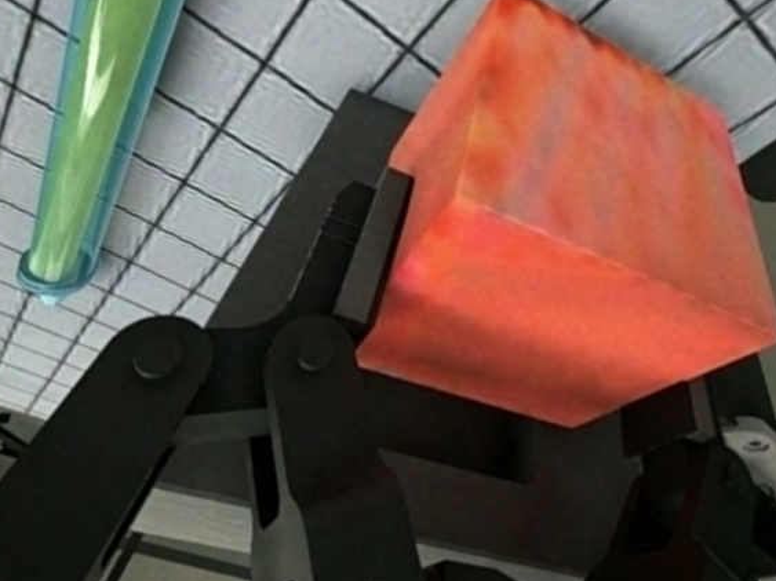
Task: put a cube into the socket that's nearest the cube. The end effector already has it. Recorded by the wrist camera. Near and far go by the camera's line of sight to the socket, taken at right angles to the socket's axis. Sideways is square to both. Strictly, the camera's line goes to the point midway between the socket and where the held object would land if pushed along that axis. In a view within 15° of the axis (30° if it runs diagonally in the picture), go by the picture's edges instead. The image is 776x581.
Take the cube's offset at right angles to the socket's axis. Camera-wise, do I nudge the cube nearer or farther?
nearer
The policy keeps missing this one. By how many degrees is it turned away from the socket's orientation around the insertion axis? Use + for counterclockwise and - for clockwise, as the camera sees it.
2.2°
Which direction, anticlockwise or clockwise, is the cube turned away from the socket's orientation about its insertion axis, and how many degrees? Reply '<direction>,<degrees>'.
anticlockwise,2.2
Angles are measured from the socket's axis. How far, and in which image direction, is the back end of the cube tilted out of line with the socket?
7.8° to the right
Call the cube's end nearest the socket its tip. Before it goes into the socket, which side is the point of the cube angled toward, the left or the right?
It's angled toward the left.
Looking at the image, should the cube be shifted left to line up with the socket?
Yes
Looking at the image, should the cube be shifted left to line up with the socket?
Yes
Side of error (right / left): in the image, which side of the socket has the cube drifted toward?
Right
